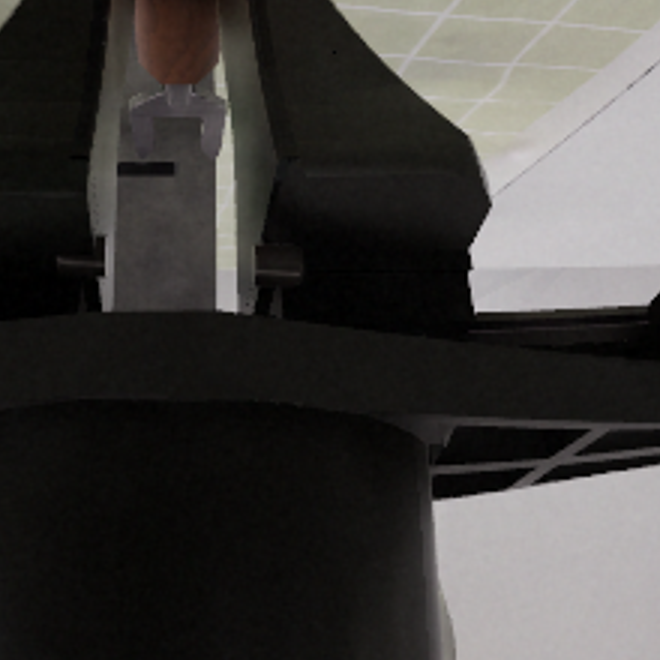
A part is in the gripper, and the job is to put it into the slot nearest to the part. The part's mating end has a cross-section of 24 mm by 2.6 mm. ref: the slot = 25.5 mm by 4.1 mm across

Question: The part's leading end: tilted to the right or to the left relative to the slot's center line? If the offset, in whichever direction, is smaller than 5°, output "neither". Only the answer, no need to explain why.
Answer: neither

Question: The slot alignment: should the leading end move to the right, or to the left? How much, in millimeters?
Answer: 14 mm left

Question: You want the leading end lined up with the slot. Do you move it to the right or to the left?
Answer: Left

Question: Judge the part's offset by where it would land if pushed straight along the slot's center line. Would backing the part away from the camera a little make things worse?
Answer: Yes

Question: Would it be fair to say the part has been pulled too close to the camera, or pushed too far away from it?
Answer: pushed
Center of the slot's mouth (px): (130, 169)
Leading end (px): (177, 156)
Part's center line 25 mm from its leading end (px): (178, 126)
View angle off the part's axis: 18.0°

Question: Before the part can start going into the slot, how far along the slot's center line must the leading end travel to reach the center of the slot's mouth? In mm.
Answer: Can't tell exactly at this size: about 0 to 5 mm. A closer look would settle it.
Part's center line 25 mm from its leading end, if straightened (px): (176, 125)
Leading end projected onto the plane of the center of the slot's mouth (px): (177, 157)
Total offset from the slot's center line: 14 mm
